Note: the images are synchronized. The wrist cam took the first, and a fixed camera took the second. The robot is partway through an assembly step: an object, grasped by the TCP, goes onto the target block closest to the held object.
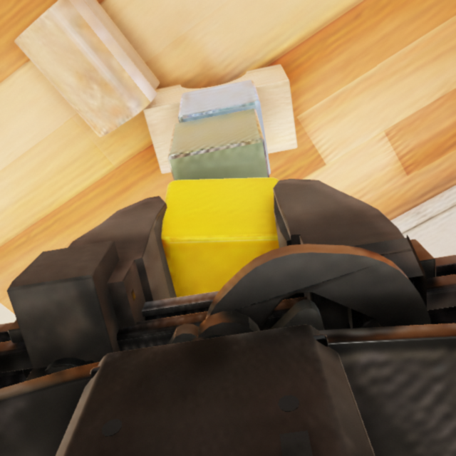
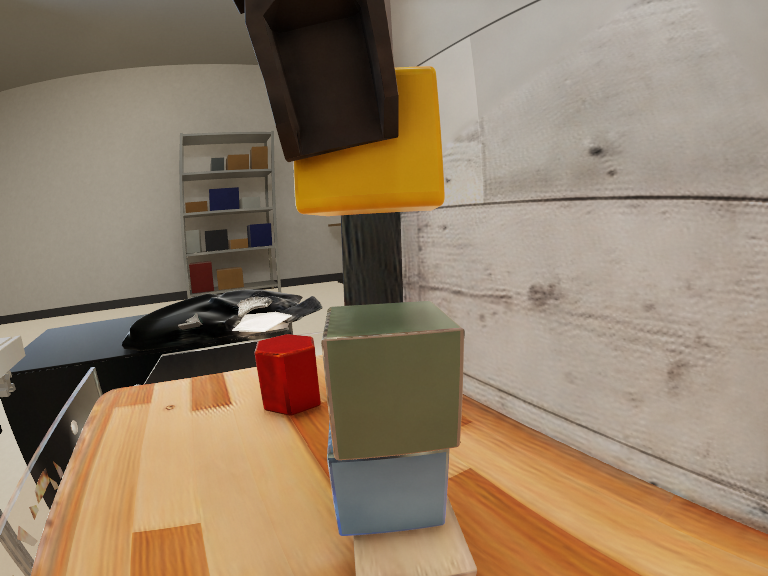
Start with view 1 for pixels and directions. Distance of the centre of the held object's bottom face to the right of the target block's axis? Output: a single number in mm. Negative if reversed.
-0.4
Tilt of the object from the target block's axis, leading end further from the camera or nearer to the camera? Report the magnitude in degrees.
0 degrees
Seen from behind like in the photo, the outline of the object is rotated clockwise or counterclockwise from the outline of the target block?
clockwise
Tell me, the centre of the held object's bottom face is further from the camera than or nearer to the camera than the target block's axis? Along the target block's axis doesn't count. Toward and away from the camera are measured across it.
Nearer
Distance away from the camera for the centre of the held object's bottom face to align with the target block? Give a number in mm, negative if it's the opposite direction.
1.7
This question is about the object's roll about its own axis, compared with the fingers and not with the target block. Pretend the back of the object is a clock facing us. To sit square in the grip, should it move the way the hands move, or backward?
It should move backward, 9°.
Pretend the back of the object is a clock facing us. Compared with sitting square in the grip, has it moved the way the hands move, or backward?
It has moved the way the hands move, 9°.
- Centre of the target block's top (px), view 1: (224, 190)
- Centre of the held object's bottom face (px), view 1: (224, 226)
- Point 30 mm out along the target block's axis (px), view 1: (227, 241)
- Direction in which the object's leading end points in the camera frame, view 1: [-0.03, -0.52, 0.86]
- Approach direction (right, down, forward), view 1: [-0.03, -0.52, 0.85]
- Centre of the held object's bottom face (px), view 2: (374, 211)
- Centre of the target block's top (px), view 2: (386, 315)
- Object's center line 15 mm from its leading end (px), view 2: (371, 147)
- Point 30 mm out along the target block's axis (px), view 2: (381, 187)
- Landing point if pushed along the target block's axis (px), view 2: (379, 316)
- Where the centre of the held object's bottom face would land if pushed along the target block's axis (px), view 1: (222, 185)
